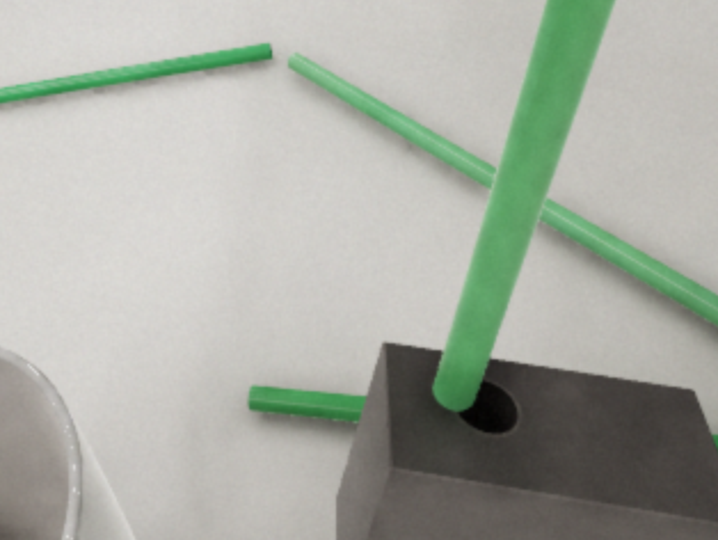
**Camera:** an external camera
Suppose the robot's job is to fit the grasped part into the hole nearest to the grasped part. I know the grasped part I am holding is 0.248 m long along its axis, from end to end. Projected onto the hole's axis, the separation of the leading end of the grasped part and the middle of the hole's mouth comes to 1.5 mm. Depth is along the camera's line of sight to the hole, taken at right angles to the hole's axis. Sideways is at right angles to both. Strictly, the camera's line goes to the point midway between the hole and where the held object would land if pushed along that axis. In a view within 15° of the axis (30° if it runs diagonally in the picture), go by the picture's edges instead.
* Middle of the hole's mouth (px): (485, 406)
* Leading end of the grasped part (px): (454, 392)
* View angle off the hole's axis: 43°
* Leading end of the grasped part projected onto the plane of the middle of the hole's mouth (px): (452, 397)
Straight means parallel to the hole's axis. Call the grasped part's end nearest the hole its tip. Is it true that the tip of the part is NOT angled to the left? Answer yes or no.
yes
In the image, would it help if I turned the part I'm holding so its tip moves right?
No
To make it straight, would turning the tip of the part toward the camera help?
Yes
